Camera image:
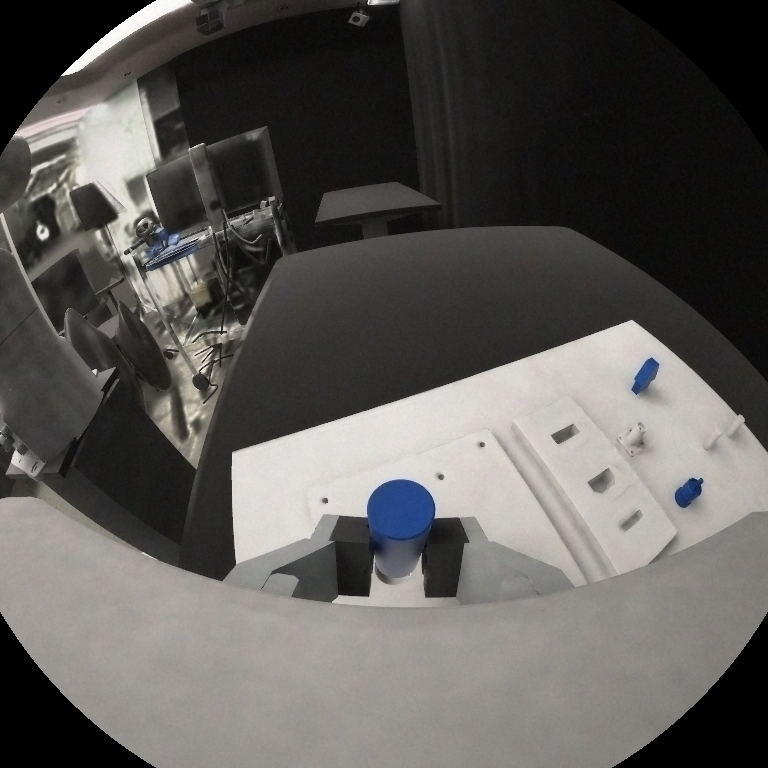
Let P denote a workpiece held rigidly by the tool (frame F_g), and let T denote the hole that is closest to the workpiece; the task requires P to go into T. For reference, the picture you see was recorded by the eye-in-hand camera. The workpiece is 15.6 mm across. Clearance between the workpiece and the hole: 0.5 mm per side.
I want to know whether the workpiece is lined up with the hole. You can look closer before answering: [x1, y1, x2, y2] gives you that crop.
[340, 490, 460, 610]
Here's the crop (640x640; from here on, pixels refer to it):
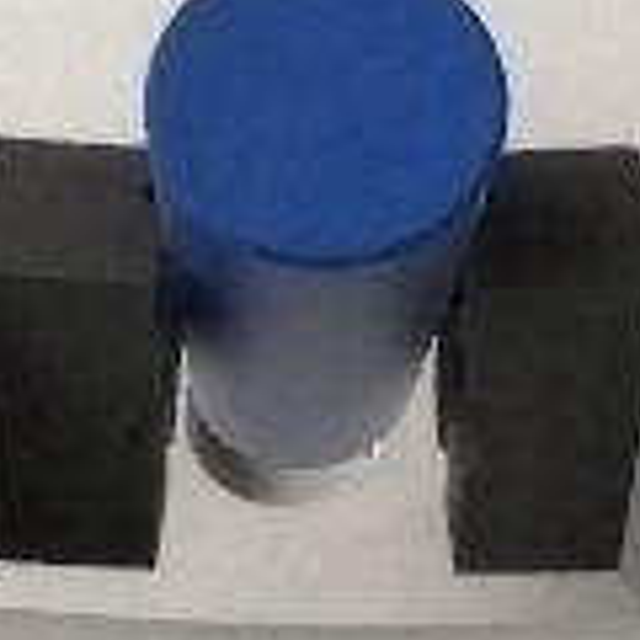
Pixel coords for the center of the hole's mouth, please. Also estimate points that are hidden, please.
[285, 413]
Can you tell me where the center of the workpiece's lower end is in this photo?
[302, 364]
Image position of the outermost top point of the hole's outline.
[284, 322]
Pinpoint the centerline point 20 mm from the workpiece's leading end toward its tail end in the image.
[310, 285]
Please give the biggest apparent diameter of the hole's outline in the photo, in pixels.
198 px
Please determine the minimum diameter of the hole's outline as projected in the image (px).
182 px
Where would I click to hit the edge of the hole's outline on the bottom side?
[286, 506]
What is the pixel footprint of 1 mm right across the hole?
11.9
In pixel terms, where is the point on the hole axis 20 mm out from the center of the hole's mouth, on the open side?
[260, 358]
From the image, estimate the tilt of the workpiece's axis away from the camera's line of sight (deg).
13.7°
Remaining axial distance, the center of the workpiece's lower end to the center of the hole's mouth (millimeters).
Hard to tell from nearly end-on: about 16 to 31 mm. A side view would settle it.
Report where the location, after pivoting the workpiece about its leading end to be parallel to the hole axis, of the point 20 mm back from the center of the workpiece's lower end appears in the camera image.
[273, 284]
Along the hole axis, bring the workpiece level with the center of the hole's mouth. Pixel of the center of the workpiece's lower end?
[329, 439]
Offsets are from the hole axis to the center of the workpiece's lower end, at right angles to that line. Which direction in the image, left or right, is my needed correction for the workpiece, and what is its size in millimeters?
Left, 3.7 mm
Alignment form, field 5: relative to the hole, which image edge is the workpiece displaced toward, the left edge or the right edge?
Right edge
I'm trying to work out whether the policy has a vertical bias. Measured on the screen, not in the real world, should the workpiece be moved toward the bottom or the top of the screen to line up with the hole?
Top
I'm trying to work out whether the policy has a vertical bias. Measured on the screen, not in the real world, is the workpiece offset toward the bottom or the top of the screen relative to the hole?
Bottom
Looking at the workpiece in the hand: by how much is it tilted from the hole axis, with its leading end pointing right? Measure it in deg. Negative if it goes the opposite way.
-6.0
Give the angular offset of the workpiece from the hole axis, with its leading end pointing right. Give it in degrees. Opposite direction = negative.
-6.0
